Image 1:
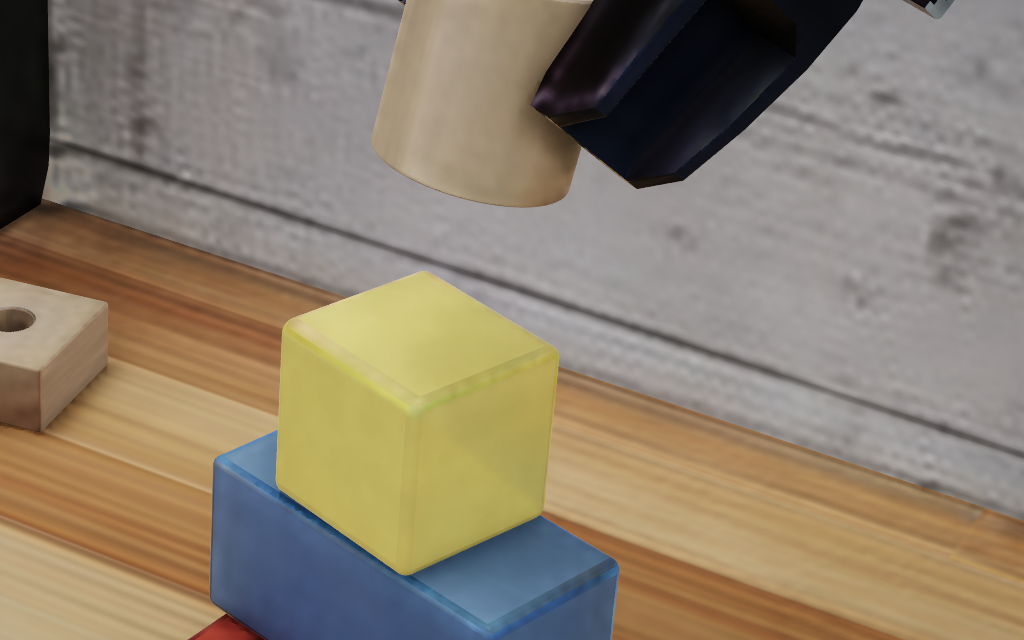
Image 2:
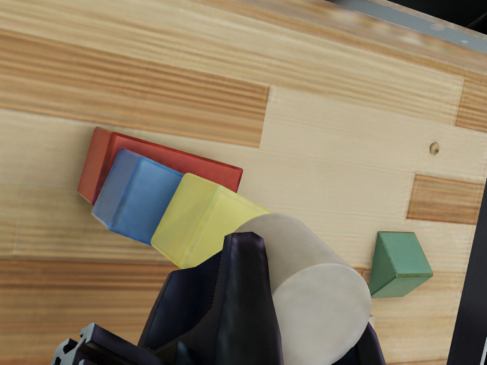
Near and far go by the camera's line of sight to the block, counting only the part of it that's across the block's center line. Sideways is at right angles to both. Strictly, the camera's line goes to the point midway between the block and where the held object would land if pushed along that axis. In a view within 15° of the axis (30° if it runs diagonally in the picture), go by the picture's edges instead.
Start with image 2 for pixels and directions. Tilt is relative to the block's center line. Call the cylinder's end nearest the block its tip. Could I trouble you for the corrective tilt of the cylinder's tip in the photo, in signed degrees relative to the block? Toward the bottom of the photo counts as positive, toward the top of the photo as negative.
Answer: +11.7°
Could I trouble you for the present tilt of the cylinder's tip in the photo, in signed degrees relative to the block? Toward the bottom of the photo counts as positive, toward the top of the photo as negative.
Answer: -11.7°
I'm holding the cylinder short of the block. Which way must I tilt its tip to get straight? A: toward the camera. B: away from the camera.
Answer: A
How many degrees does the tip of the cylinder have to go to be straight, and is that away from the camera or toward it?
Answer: 1.7°, toward the camera
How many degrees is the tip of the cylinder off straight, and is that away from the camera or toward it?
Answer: 1.7°, away from the camera
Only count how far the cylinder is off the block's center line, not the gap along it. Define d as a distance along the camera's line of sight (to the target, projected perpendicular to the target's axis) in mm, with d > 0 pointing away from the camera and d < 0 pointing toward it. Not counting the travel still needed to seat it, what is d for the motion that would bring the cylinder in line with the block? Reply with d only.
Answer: 7.9
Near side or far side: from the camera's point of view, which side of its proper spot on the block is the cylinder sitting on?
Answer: Near side
